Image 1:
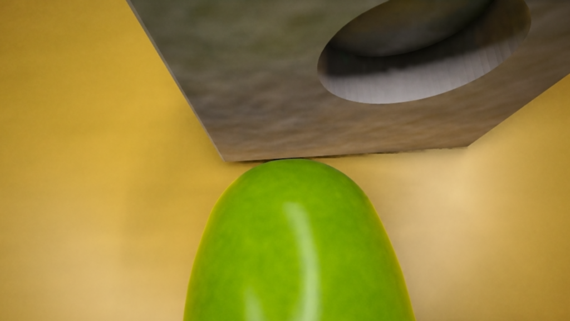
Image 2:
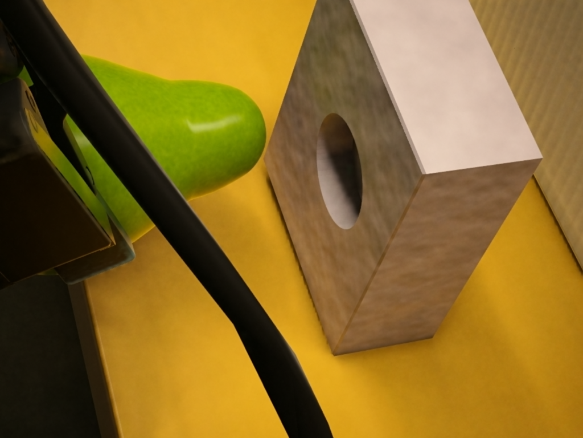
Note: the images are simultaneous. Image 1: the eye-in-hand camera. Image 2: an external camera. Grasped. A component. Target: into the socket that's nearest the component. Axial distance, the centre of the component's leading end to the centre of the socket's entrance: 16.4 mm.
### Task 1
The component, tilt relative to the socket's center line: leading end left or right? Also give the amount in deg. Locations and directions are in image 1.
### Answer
right, 1°

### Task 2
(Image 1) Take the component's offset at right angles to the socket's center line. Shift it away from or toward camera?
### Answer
Toward

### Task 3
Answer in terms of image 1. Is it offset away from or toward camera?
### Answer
Away

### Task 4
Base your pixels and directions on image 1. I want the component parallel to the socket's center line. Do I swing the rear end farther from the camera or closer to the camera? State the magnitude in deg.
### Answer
closer, 5°

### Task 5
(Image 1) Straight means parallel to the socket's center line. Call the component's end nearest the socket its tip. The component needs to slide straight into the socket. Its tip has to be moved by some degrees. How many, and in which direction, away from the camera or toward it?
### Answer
5 degrees, away from the camera.

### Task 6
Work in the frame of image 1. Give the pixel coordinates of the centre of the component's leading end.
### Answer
(288, 163)

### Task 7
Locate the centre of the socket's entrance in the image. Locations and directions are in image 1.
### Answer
(414, 59)

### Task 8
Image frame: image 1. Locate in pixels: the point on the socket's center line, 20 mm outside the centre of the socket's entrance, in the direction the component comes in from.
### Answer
(435, 165)

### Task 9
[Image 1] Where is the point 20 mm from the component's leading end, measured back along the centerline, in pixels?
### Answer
(295, 278)

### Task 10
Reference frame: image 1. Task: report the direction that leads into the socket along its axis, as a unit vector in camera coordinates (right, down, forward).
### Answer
[-0.06, -0.95, 0.30]

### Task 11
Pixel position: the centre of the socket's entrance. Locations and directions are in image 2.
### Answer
(338, 171)

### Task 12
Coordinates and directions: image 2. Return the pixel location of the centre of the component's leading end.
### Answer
(262, 126)

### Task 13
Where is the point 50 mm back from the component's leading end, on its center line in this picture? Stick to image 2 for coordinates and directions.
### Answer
(105, 152)

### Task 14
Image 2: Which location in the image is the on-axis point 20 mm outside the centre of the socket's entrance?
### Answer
(277, 179)

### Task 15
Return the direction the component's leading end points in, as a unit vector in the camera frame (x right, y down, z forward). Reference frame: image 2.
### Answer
[0.95, -0.18, 0.27]

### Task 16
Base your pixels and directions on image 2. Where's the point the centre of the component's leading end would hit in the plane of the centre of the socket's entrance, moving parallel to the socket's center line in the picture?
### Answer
(310, 120)

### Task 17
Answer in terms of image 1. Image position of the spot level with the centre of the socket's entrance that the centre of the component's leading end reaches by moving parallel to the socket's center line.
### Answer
(283, 83)
